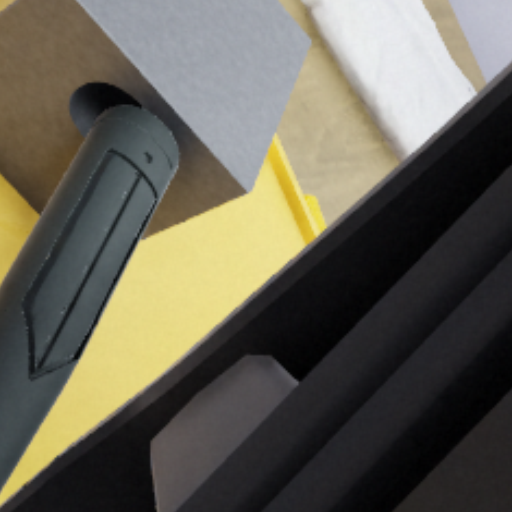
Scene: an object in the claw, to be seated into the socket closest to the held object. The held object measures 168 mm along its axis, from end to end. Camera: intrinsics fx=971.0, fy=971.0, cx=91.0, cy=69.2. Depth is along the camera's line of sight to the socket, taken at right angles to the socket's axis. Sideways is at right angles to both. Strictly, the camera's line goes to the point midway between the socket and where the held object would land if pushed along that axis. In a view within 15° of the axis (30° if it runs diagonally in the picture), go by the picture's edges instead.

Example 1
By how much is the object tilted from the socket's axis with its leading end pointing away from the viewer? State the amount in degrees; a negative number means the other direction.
0
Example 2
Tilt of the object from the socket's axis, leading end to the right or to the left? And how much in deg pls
0°
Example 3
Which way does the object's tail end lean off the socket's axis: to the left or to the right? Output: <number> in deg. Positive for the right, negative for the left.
0
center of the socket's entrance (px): [115, 125]
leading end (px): [141, 136]
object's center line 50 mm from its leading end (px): [36, 324]
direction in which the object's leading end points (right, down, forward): [0.37, -0.55, 0.75]
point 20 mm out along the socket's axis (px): [76, 189]
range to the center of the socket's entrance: 19.5 cm
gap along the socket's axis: 0.8 mm
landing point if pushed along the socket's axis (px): [142, 133]
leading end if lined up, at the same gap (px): [113, 127]
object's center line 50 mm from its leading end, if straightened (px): [34, 323]
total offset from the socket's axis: 5.8 mm
